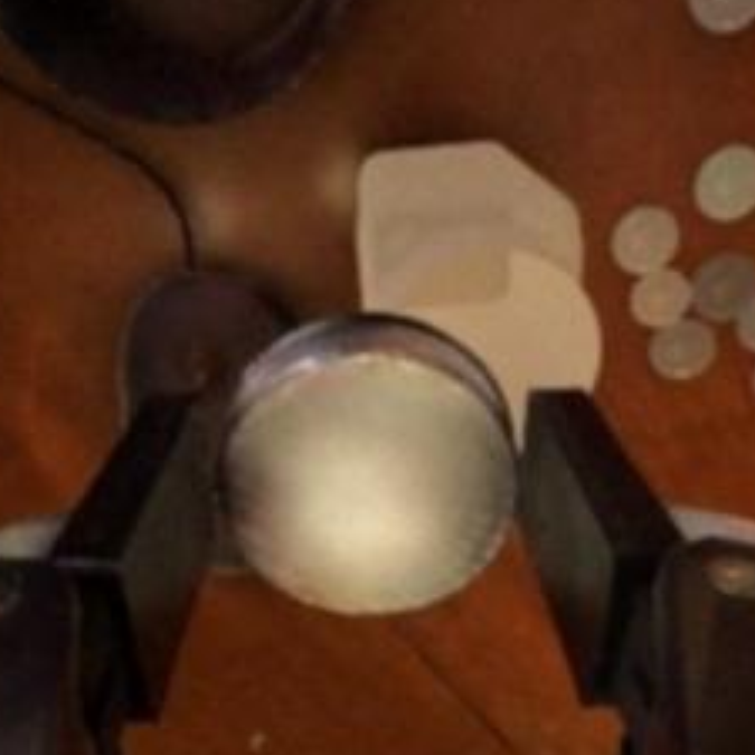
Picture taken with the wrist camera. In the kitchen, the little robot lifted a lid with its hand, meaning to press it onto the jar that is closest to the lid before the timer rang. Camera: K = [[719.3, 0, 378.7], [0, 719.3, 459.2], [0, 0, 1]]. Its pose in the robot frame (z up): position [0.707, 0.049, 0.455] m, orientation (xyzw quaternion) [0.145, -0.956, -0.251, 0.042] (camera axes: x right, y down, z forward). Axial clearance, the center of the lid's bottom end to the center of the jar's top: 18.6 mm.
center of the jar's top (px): [489, 364]
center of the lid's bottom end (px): [368, 454]
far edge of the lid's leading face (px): [394, 569]
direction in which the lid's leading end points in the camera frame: [-0.01, -0.48, 0.88]
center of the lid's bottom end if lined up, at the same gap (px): [507, 412]
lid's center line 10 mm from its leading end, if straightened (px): [368, 489]
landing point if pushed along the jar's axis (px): [369, 402]

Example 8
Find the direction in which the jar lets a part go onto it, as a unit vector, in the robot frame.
[0.00, 0.00, -1.00]

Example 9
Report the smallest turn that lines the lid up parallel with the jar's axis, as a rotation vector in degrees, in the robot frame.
[-1, 0, 0]

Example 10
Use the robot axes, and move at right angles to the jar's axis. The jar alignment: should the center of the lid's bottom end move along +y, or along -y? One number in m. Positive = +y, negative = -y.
-0.0126

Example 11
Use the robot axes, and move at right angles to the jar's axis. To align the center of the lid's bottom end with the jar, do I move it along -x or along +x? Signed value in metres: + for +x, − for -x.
-0.0173

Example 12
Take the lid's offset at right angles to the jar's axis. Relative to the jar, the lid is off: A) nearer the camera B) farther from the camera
B

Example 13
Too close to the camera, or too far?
Too far.
